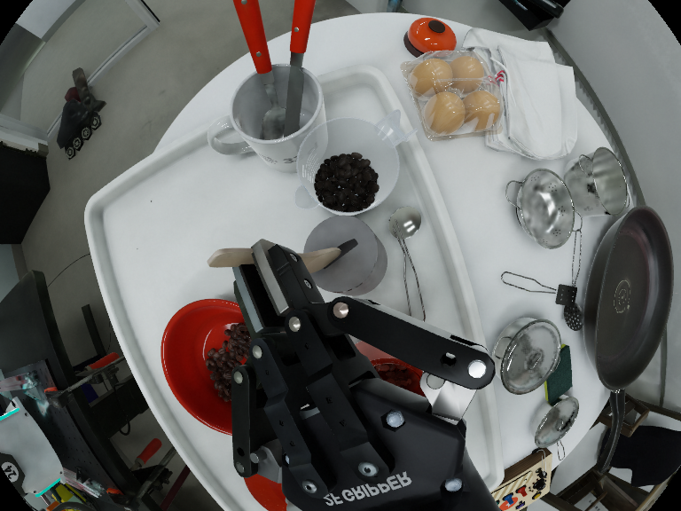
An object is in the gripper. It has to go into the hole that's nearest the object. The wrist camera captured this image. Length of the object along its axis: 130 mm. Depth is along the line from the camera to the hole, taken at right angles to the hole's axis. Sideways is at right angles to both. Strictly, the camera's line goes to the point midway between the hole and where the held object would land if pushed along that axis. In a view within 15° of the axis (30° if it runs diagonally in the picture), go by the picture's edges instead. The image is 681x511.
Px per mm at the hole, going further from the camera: 1.1
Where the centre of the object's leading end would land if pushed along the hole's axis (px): (331, 260)
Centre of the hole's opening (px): (338, 252)
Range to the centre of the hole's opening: 22.3 cm
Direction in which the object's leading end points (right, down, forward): [0.34, 0.03, 0.94]
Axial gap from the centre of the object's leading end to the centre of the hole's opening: 0.8 mm
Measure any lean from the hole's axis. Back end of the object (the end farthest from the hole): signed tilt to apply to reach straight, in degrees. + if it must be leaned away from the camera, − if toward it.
4.6°
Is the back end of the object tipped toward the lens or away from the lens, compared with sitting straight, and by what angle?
Toward the lens, 4.6°
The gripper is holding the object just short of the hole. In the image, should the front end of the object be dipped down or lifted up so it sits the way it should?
down
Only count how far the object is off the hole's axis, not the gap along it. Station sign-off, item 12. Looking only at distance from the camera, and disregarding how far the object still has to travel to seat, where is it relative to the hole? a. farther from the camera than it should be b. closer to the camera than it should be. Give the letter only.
a
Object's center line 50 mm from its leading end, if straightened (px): (303, 246)
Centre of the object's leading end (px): (331, 260)
